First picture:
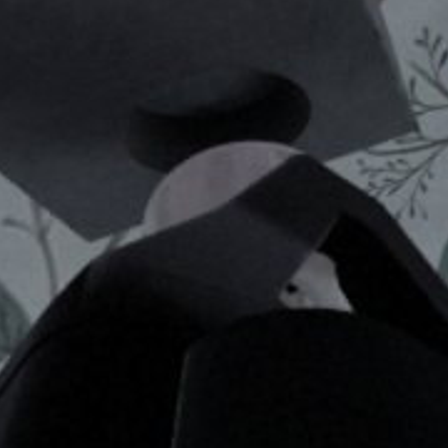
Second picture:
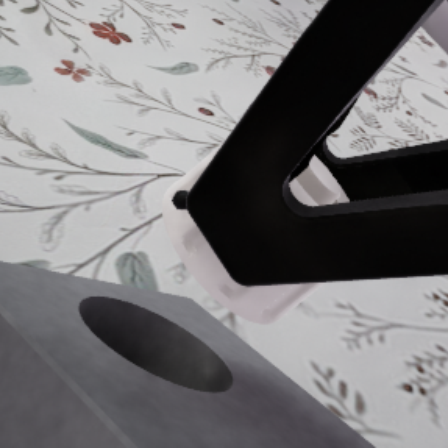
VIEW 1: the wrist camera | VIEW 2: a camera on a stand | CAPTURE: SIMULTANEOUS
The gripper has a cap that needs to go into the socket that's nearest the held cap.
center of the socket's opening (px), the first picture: (217, 126)
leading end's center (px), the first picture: (246, 225)
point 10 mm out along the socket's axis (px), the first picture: (229, 183)
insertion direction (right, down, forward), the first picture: [-0.21, -0.82, 0.53]
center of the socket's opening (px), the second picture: (158, 341)
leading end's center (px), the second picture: (227, 251)
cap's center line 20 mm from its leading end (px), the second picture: (318, 177)
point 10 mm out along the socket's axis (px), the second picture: (190, 290)
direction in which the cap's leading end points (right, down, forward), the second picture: [-0.76, 0.62, 0.21]
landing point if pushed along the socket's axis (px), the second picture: (165, 354)
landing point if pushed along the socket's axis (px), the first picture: (222, 109)
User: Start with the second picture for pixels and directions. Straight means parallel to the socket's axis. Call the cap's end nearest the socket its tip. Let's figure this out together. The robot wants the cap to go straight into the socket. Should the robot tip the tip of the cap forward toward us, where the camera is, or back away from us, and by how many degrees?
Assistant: Forward toward us, 19 degrees.
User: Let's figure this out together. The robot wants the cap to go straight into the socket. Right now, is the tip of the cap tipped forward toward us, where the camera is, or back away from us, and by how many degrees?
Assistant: Back away from us, 19 degrees.
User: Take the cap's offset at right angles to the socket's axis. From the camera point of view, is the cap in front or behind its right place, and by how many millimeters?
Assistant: In front, 4.0 mm
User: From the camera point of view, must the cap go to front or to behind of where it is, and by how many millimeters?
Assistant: To behind, 4.0 mm
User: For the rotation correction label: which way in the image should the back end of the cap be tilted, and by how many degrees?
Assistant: Left, 18°
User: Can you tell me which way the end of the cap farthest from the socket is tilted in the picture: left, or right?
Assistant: Right
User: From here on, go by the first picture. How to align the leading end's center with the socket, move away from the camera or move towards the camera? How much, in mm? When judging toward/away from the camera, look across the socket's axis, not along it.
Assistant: away, 4.3 mm
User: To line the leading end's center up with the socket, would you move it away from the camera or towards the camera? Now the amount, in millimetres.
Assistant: away, 4.3 mm
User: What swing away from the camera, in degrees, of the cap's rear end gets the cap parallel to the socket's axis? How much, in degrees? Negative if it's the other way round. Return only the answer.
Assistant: 25
